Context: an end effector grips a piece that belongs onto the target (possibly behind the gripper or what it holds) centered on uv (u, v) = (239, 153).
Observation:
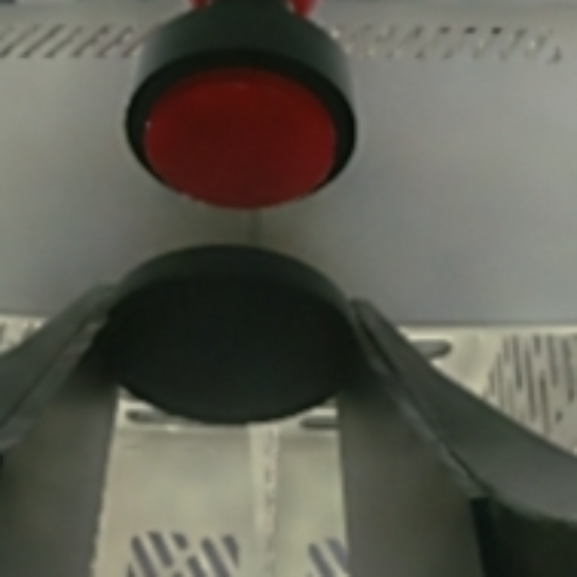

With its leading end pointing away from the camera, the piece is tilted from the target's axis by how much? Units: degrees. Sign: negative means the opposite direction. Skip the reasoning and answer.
7
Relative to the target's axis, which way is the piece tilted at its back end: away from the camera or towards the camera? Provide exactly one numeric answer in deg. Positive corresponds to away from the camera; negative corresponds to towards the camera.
-7
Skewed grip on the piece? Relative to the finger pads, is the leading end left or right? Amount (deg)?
0°
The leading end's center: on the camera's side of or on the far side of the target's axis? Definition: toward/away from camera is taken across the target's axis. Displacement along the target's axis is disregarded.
Far side
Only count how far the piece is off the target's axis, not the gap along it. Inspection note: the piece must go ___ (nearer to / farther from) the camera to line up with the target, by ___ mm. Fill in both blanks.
Nearer to, 15 mm
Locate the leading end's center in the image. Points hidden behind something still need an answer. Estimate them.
[229, 327]
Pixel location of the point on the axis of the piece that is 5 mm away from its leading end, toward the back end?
[228, 352]
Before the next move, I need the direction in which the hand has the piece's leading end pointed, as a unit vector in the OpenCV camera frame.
[0.04, -0.67, 0.75]
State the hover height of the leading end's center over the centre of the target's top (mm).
24
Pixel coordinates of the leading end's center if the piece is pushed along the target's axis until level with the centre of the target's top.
[238, 208]
